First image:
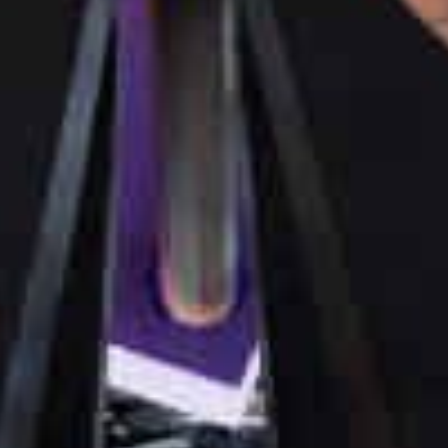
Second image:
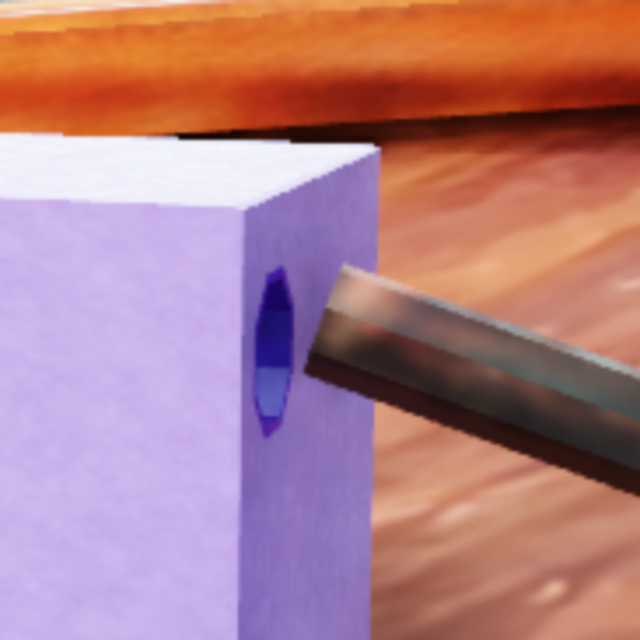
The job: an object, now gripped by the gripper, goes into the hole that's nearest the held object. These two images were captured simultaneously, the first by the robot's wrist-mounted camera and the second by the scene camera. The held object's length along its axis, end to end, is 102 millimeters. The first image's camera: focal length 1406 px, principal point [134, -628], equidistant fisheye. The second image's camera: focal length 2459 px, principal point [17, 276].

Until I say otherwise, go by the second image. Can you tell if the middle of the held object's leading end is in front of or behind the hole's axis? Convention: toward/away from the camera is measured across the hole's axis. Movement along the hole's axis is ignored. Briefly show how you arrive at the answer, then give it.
The second image: leading end at [322, 318], hole at [274, 351]
The first image: leading end at [199, 299], hole at [197, 282]
Let g be the gap along the axis, d the offset away from the second image's camera, and s the offset downward in the second image
s ≈ -2.4 mm
In the second image it looks 3.0 mm out along the axis: 0.97 g + 0.23 d = 3.0
In the first image it looks 0.1 mm across the axis (right is positive): -0.82 d + 0.57 s = 0.1
Solving: g = 3.5 mm, d = -1.8 mm
Answer: in front

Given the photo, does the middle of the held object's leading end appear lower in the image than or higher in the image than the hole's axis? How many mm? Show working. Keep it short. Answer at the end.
Leading end at [322, 318], hole at [274, 351]
Gap along the axis ≈ 3.5 mm
Pushed straight in, it lands at [270, 315]
Its miss has a component of 35.8 px toward the top of the picture
Scale that way ≈ 15.21 px/mm
Offset = 35.8 / 15.21 = 2.4 mm
Answer: higher, 2.4 mm

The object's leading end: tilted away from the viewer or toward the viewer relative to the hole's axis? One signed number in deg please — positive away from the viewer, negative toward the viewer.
-11

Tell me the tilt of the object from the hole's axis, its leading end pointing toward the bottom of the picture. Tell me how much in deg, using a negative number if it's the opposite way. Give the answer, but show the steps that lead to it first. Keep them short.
Leading end at [322, 318]
20 mm back along its center line: [620, 425]
If it were straight, that would be at [638, 335]
The difference has a component of 91.5 px toward the bottom of the picture
At about 15.88 px/mm, that's 91.5 / 15.88 = 5.8 mm
Its back end leans asin(5.8 / 20) = 17° that way, so its leading end points toward the top of the picture
Answer: -17

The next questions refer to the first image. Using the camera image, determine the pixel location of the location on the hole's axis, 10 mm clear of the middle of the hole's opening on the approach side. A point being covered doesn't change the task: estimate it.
[196, 261]

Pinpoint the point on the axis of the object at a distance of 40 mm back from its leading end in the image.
[191, 70]

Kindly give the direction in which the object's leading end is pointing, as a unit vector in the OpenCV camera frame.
[0.05, 0.94, 0.34]

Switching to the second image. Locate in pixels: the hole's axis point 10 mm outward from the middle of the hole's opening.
[425, 360]

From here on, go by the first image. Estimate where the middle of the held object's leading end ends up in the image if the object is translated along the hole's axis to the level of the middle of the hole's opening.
[199, 305]

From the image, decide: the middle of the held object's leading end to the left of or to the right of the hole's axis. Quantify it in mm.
right, 0.2 mm

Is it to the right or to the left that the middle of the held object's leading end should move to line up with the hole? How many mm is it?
left, 0.2 mm
